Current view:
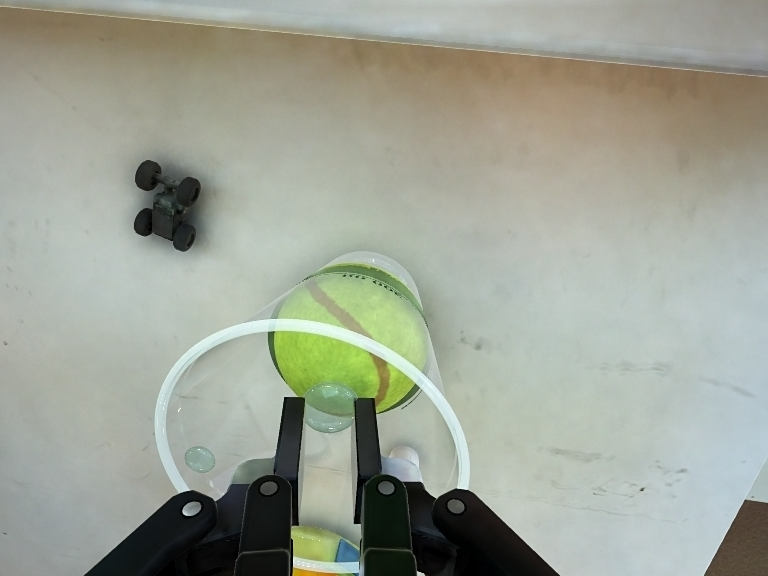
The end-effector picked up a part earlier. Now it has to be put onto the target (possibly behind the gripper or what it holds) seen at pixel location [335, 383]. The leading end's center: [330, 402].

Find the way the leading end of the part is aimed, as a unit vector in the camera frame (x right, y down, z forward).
[-0.08, -0.42, 0.90]

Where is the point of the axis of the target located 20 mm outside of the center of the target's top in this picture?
[322, 419]

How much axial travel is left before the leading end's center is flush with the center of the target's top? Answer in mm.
8.0 mm

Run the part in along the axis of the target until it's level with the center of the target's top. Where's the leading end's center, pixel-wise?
[335, 388]

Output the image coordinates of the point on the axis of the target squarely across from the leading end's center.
[330, 397]

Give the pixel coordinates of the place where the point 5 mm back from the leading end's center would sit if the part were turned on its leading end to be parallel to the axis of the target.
[327, 411]

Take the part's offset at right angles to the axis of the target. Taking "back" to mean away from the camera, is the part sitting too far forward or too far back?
too far back

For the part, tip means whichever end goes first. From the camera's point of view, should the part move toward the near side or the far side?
Toward the near side.

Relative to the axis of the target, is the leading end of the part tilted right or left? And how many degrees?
left, 12 deg

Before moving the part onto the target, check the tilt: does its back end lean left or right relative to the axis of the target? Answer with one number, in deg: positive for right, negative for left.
12
